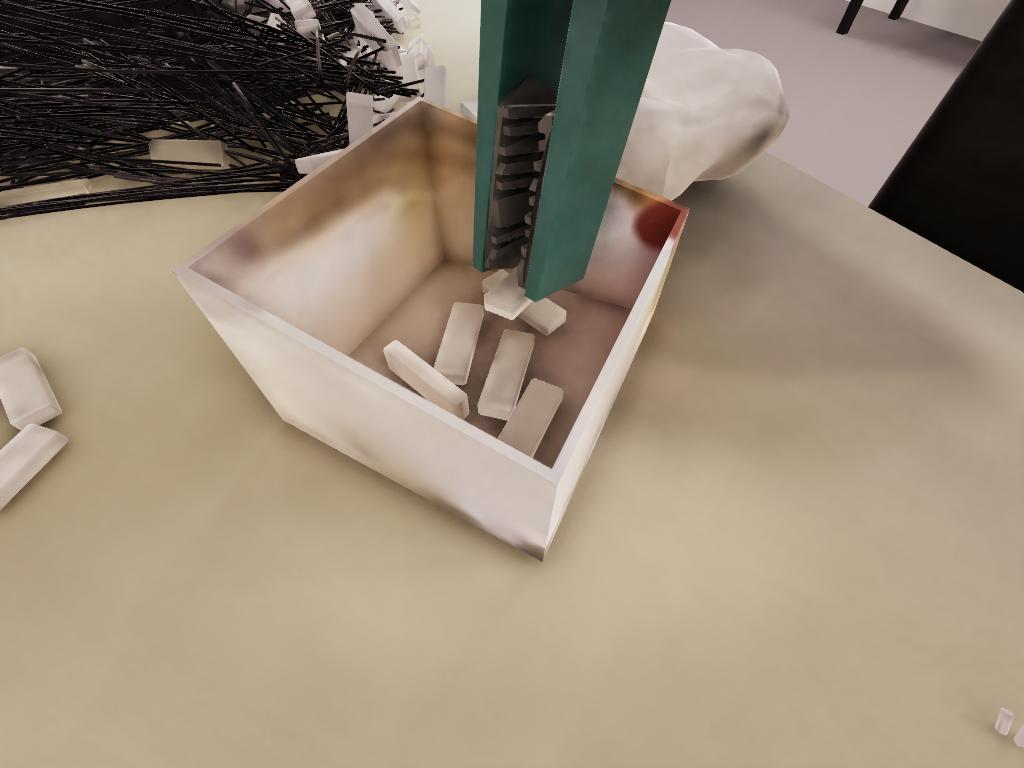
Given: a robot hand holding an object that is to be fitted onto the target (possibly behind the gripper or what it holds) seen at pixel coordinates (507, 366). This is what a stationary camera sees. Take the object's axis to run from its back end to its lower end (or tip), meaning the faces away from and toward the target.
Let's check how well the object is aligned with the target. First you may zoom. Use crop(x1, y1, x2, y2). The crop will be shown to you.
crop(380, 230, 630, 480)
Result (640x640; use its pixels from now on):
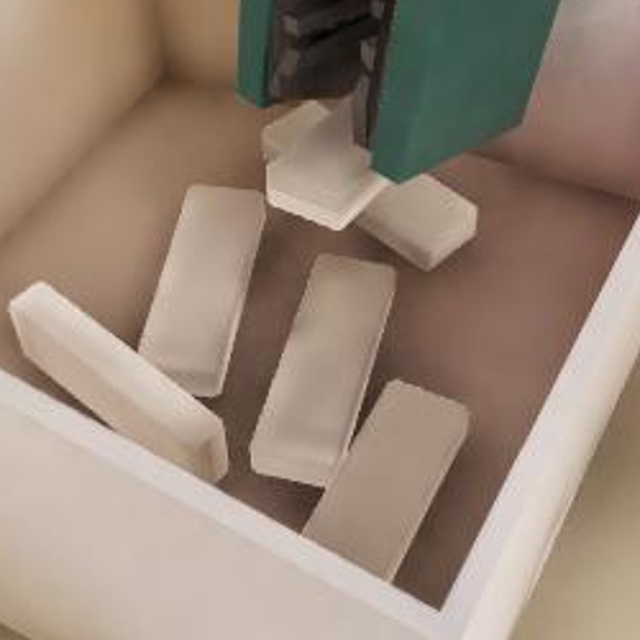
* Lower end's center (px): [369, 156]
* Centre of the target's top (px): [326, 350]
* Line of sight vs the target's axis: 39 degrees
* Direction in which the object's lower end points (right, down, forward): [-0.05, 0.72, 0.69]
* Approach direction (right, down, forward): [0.00, 0.59, 0.80]
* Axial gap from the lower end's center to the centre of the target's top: 13 mm
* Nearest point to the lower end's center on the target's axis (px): [326, 279]

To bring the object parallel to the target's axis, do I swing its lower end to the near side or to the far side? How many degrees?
Far side, 9 degrees

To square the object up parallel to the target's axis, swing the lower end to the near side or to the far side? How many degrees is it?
Far side, 9 degrees

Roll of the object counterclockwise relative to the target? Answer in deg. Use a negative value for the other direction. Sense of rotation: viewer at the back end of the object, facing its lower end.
-16

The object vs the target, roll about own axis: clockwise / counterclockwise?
Clockwise

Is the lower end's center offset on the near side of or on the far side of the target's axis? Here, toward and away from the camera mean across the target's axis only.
Far side

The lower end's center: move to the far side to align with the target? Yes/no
No
